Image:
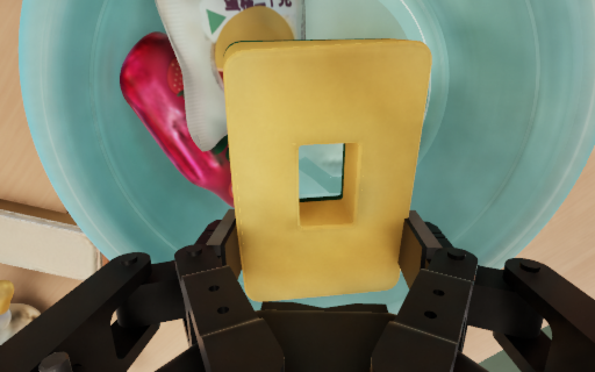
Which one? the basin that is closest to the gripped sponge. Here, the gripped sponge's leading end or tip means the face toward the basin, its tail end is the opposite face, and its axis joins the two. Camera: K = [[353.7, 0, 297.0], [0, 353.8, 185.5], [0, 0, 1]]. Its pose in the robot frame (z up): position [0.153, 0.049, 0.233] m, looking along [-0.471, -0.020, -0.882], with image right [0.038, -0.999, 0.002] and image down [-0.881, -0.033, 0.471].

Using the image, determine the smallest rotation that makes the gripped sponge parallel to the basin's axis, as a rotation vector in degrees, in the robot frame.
[-7, 0, 0]

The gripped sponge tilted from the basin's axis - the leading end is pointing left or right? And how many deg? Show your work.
Leading end at [315, 166]
20 mm back along its center line: [324, 189]
If it were straight, that would be at [318, 189]
The difference has a component of 6.1 px right
At about 2.69 px/mm, that's 6.1 / 2.69 = 2.3 mm
Its tail end leans asin(2.3 / 20) = 7° that way, so its leading end points left
=> left, 7°

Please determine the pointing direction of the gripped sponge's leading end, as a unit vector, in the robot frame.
[0.00, 0.12, -0.99]

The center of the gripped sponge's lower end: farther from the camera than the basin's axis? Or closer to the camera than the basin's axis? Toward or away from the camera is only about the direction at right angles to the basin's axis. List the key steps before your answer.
Leading end at [315, 166], basin at [313, 144]
Gap along the axis ≈ 15.3 mm
Pushed straight in, it lands at [313, 152]
Its miss has a component of 8.1 px farther from the camera
Scale that way ≈ 2.03 px/mm
Offset = 8.1 / 2.03 = 4.0 mm
=> farther

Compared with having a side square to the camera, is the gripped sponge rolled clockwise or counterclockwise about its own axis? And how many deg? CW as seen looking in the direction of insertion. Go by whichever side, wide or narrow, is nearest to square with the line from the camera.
clockwise, 20°

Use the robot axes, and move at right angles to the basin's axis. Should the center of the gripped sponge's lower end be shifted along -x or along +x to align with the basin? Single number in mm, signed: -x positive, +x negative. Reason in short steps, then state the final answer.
Move right ≈ 0.3 mm, along [0.16, -0.99, 0.00]
Move farther from the camera ≈ -4.0 mm, along [-0.99, -0.16, 0.00]
x: 0.3 × 0.16 + -4.0 × -0.99 = 4.0 mm
=> -4.0

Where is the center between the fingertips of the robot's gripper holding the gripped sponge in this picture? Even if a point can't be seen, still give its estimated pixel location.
[320, 230]

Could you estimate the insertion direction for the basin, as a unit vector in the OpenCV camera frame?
[0.00, -0.47, 0.88]

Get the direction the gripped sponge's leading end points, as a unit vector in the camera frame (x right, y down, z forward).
[-0.12, -0.47, 0.87]

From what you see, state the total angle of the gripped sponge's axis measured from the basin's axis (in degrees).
7°
